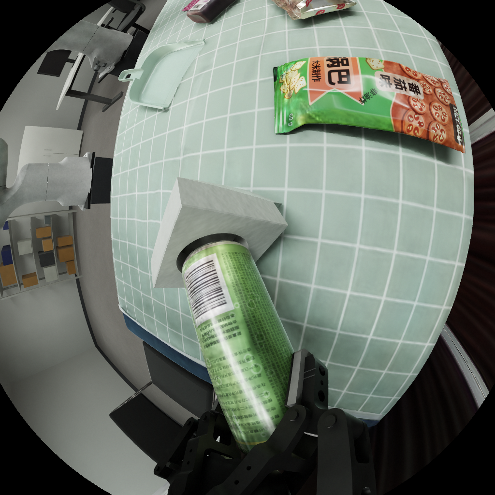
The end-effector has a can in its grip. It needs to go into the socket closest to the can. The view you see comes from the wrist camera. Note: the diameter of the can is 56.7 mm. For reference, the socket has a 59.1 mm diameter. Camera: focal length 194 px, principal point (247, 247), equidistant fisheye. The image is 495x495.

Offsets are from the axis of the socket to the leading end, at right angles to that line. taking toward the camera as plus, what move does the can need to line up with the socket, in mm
+2.7 mm

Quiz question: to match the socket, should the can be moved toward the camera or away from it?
Toward it

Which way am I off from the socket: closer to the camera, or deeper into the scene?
Deeper into the scene.
